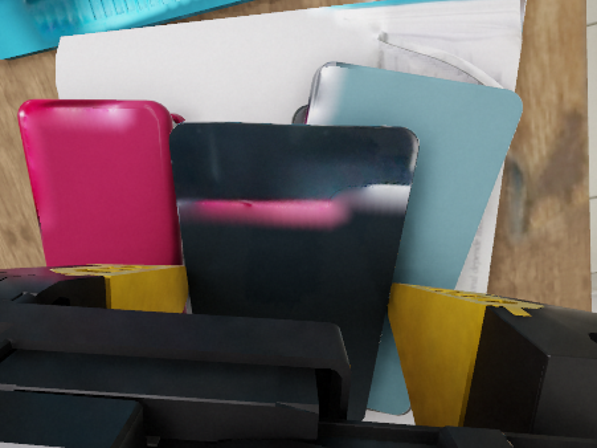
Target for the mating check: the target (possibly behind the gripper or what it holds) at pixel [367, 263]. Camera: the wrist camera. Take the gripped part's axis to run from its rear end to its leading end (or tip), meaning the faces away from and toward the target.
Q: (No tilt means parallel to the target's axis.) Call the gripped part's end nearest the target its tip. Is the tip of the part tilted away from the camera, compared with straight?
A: No
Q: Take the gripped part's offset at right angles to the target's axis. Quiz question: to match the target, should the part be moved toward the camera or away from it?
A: Toward it
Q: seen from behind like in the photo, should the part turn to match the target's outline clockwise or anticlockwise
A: clockwise
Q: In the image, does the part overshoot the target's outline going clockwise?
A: No.
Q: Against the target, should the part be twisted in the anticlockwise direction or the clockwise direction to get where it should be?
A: clockwise
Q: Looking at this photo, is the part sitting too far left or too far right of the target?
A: It's sitting too far left.
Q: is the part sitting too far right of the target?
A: no
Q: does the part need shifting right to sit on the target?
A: yes
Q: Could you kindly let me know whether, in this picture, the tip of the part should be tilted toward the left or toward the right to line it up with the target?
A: The tip should be tilted toward the right.
